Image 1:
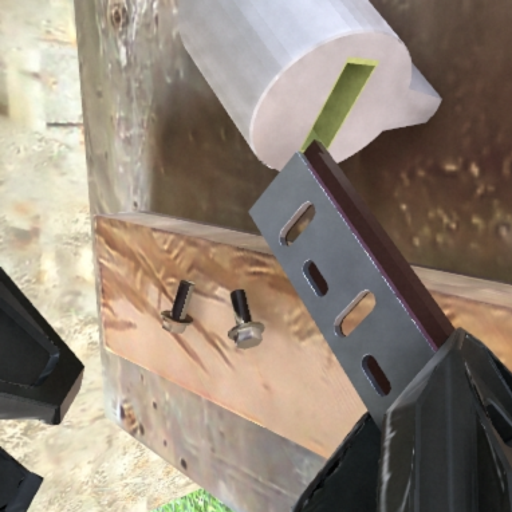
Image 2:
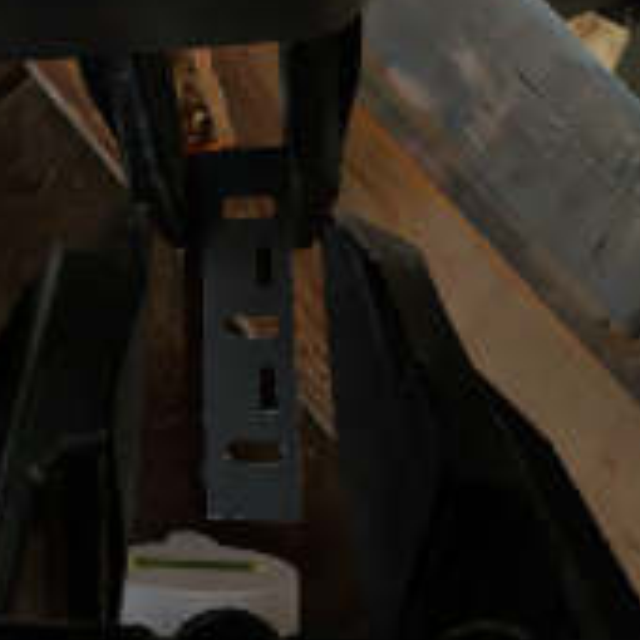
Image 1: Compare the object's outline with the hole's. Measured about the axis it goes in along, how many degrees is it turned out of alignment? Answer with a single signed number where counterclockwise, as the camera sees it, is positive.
-16 degrees
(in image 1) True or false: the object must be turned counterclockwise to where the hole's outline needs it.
True
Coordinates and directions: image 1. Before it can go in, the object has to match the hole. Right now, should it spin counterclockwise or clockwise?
counterclockwise
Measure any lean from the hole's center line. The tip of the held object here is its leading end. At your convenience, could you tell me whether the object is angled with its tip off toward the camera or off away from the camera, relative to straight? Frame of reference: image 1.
Away
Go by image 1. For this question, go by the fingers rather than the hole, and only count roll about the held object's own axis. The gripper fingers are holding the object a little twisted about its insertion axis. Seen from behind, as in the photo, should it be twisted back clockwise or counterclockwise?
Counterclockwise
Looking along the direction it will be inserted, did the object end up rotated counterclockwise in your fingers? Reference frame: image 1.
No
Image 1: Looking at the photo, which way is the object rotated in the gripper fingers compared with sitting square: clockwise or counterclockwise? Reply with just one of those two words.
clockwise
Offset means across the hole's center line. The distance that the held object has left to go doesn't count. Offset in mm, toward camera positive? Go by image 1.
9.4 mm
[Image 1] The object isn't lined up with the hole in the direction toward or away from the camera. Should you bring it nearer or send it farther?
Farther
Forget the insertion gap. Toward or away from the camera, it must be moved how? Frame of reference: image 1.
Away from the camera
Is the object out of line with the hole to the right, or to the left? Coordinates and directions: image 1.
left
